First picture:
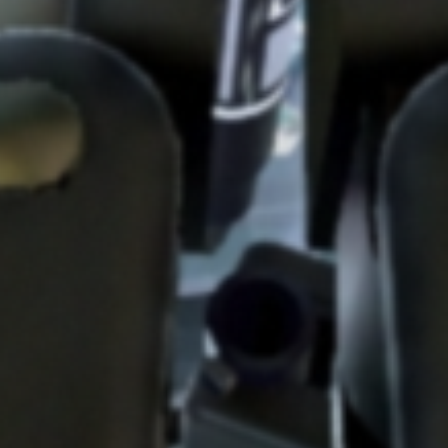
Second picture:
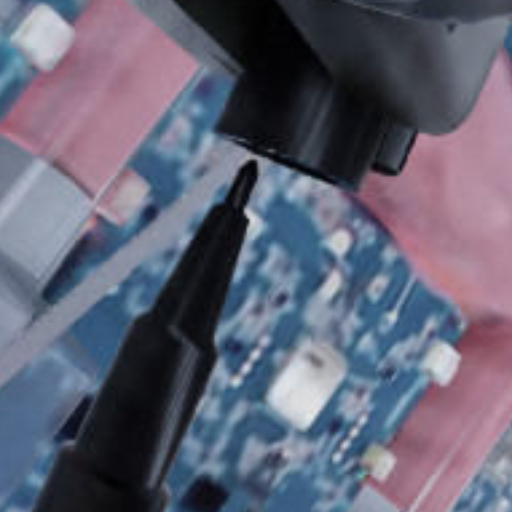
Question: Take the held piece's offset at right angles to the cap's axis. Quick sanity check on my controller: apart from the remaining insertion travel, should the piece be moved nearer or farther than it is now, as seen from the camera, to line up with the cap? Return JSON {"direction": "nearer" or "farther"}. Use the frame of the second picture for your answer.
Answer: {"direction": "nearer"}
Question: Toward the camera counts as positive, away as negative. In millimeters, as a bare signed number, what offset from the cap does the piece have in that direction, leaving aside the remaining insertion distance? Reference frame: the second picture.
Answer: -8.2
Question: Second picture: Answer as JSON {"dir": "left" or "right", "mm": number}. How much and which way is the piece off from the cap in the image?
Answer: {"dir": "left", "mm": 2.1}
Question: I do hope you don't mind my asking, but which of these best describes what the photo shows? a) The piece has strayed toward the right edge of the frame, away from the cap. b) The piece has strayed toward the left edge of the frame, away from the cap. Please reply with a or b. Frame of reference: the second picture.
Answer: b
